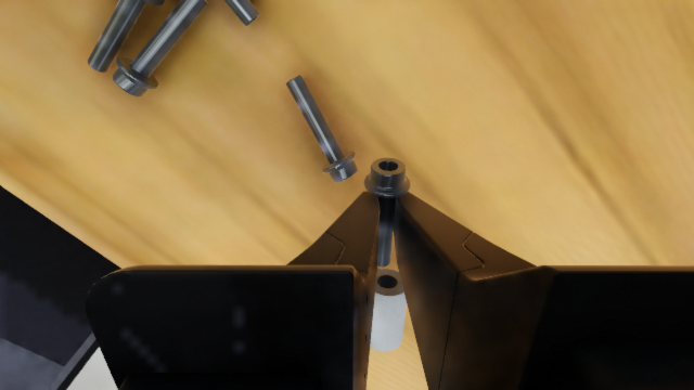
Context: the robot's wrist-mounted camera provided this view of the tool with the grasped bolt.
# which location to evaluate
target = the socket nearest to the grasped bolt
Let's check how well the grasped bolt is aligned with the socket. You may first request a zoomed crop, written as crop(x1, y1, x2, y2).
crop(320, 180, 470, 330)
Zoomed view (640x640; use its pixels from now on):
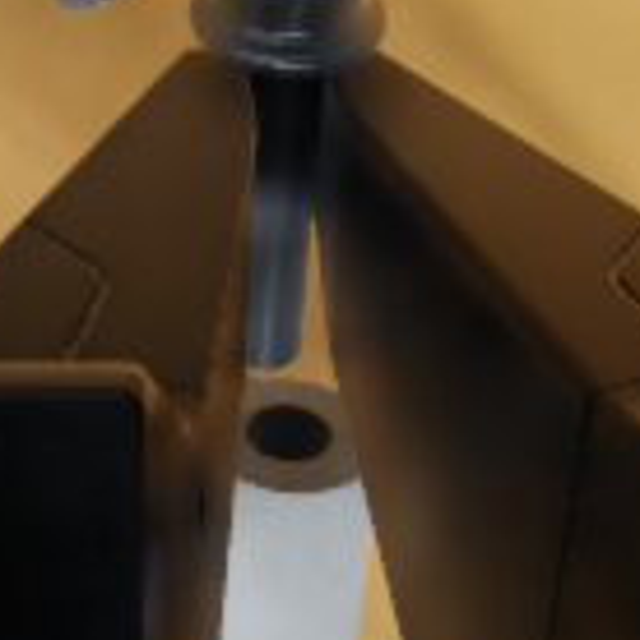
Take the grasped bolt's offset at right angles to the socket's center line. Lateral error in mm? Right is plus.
-2.4 mm
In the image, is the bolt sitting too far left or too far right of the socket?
Left
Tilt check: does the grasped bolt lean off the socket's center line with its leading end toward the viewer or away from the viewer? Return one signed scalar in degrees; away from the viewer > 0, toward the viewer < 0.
10
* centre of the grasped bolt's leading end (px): [264, 345]
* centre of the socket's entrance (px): [288, 433]
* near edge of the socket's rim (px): [286, 461]
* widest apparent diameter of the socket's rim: 88 px
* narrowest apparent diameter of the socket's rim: 55 px
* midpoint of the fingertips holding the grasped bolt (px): [262, 119]
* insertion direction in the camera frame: [-0.02, 0.90, 0.43]
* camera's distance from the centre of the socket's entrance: 12.9 cm
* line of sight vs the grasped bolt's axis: 45°
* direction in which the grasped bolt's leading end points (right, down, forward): [0.00, 0.82, 0.58]
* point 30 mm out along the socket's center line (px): [318, 95]
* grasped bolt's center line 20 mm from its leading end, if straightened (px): [282, 116]
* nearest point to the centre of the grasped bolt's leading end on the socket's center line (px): [296, 349]
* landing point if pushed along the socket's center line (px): [257, 429]
